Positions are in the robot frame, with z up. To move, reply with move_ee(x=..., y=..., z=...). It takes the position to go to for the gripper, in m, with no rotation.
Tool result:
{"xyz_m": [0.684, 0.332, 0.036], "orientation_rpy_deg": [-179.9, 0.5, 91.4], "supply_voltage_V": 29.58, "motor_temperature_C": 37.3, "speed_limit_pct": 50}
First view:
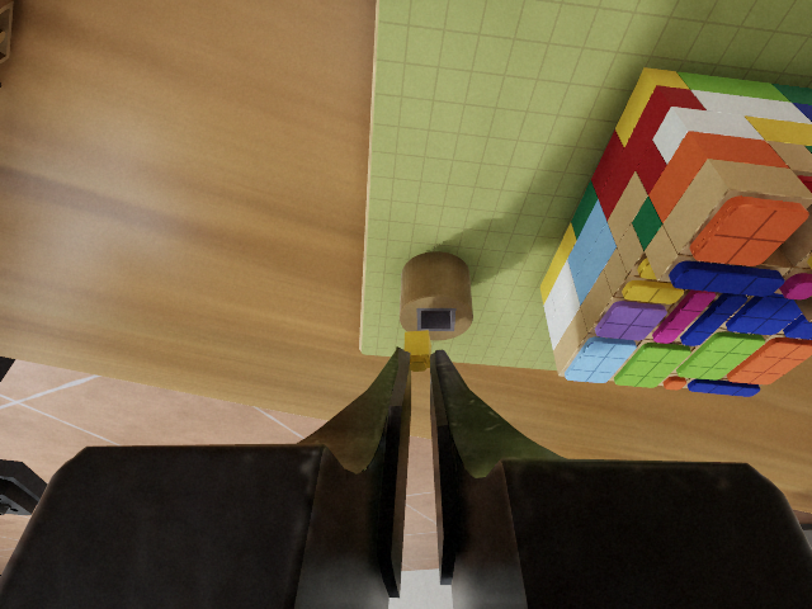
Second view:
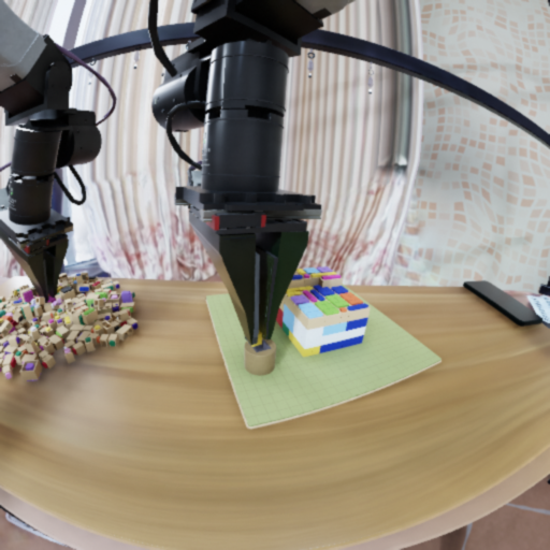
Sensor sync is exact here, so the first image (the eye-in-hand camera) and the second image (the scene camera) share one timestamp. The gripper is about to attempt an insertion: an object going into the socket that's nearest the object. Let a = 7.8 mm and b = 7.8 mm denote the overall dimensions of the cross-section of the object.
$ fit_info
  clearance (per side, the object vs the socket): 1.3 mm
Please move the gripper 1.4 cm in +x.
move_ee(x=0.698, y=0.332, z=0.036)
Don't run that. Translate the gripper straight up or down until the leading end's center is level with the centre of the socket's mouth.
move_ee(x=0.684, y=0.332, z=0.030)
